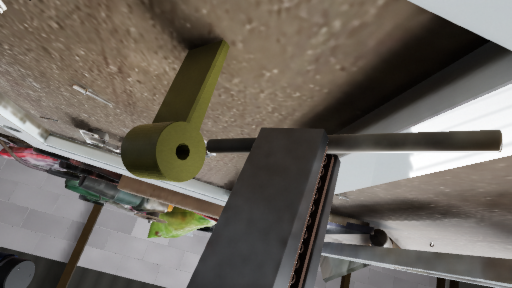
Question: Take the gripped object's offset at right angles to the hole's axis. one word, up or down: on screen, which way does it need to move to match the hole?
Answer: down
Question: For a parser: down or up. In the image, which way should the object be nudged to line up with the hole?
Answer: down
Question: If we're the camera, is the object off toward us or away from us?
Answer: away from us
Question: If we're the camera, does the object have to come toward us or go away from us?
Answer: toward us
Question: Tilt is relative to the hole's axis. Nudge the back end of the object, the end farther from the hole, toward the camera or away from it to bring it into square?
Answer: Toward the camera
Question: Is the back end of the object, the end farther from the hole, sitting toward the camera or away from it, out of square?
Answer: Away from it
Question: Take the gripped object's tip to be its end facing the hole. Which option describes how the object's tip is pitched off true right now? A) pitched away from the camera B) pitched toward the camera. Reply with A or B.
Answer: B
